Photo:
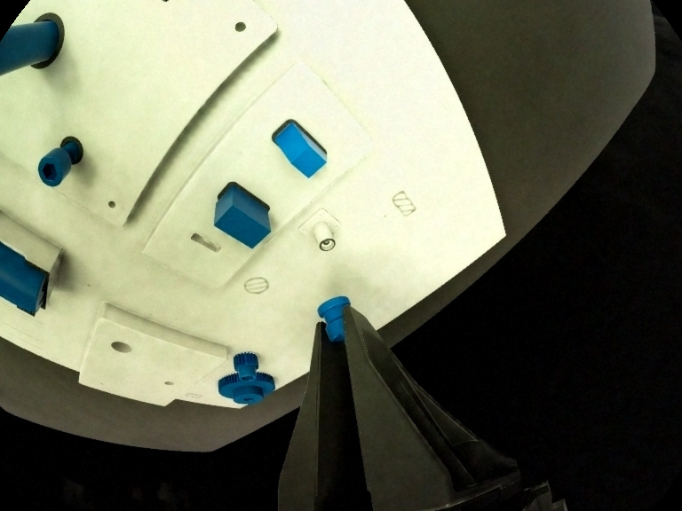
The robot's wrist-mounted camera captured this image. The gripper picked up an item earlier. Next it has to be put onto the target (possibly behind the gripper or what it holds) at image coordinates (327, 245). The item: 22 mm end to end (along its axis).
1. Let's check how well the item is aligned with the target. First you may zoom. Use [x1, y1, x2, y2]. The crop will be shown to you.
[260, 230, 390, 360]
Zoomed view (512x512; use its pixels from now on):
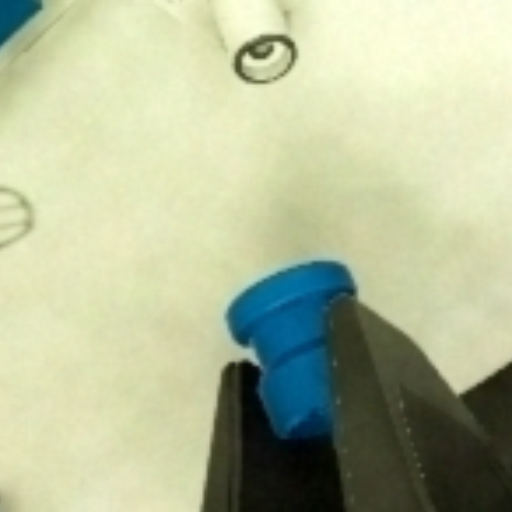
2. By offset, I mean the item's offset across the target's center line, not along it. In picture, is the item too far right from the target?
No
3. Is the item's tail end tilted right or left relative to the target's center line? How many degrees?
Right, 3°
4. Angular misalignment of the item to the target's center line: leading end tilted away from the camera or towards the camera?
Towards
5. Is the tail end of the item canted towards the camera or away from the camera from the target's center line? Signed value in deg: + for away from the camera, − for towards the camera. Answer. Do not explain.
15
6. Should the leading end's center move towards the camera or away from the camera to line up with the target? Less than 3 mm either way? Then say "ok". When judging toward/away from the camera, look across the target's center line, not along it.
ok
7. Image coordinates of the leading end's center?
[285, 291]
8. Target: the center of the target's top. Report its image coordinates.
[266, 61]
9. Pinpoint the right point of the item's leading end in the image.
[347, 265]
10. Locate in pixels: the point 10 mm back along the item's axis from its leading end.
[320, 373]
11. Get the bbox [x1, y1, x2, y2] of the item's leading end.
[222, 258, 347, 322]
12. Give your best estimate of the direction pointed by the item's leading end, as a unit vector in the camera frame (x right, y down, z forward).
[-0.37, -0.81, 0.45]
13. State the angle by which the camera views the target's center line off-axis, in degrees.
45°
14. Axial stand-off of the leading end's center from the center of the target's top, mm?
32.6 mm
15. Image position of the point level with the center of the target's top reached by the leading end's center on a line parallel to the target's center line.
[216, 90]
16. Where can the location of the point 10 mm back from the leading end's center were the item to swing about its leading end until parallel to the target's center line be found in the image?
[312, 366]
